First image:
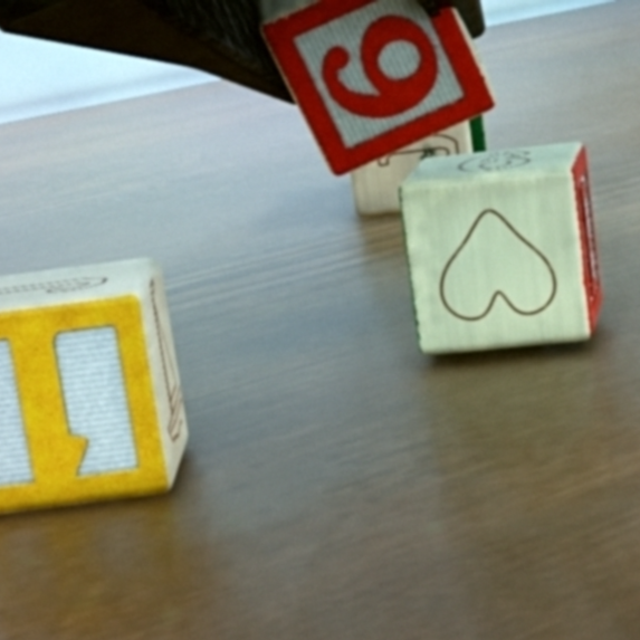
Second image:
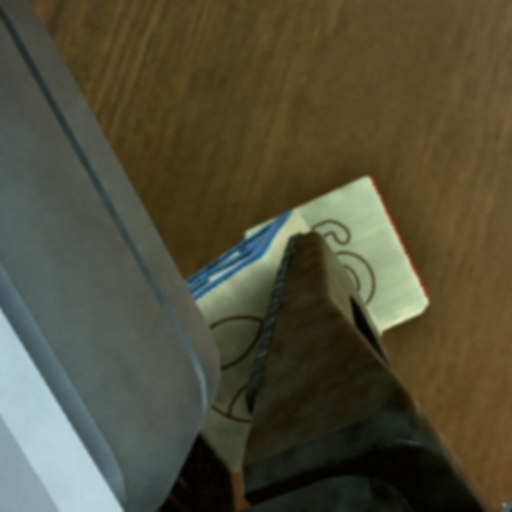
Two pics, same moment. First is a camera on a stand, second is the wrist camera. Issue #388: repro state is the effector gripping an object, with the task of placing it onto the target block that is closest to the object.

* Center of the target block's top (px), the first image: (493, 161)
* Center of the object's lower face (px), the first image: (407, 111)
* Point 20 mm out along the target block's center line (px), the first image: (479, 46)
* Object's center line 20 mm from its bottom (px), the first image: (360, 10)
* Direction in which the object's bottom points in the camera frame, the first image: [0.38, 0.77, 0.51]
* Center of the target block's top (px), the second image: (334, 267)
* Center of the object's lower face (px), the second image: (279, 307)
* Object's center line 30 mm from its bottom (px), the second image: (247, 369)
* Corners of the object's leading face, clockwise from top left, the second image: (175, 286), (295, 204), (386, 329), (264, 404)
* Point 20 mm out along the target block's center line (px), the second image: (329, 256)
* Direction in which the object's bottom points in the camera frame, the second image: [0.17, -0.28, 0.95]
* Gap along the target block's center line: 11 mm
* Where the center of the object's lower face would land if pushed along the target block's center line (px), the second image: (284, 310)
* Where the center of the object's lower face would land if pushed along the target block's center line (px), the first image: (415, 172)

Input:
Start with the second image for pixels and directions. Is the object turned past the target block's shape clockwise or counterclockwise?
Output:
counterclockwise

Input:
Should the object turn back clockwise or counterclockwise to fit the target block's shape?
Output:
clockwise

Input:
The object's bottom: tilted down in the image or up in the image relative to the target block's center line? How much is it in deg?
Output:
Up, 23°

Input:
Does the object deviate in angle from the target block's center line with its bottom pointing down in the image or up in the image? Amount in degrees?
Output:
Up, 23°

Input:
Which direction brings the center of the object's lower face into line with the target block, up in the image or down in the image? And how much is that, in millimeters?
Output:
Up, 9 mm

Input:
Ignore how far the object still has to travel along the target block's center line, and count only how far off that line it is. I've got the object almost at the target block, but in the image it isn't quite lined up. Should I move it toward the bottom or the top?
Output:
top

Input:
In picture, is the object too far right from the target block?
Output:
No

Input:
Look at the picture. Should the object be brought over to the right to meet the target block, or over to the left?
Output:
right

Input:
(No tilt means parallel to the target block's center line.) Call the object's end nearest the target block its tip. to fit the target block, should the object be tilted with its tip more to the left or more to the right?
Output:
left
